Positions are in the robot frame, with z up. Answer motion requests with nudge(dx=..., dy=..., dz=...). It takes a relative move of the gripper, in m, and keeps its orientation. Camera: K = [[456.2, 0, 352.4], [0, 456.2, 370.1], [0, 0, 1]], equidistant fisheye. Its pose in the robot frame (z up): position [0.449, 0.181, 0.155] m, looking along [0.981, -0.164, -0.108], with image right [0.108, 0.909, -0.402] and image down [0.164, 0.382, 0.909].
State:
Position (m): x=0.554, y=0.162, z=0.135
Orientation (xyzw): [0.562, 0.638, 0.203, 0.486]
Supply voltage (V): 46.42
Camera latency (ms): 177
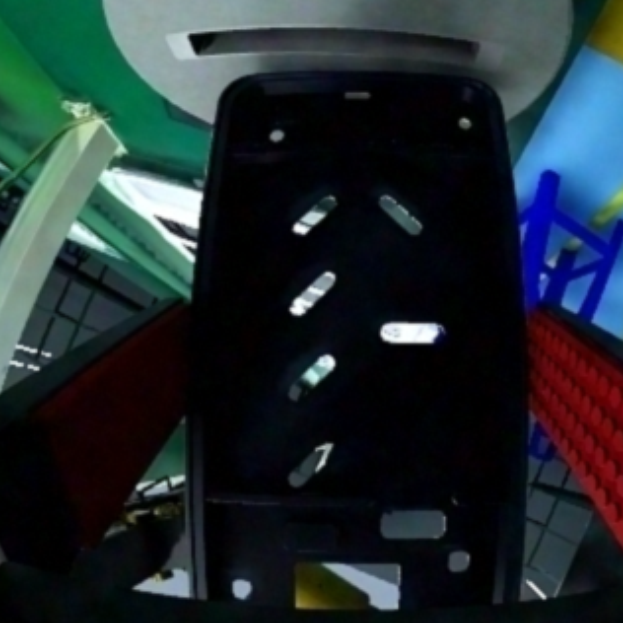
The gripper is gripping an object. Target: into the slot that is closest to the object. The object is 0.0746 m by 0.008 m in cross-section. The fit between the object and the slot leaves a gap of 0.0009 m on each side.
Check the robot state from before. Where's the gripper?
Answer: x=0.554, y=0.162, z=0.135
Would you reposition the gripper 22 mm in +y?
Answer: nudge(dx=0.000, dy=0.022, dz=0.000)
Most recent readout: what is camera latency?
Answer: 177 ms
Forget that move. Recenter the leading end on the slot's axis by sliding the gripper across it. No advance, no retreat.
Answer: nudge(dx=-0.011, dy=-0.007, dz=0.003)
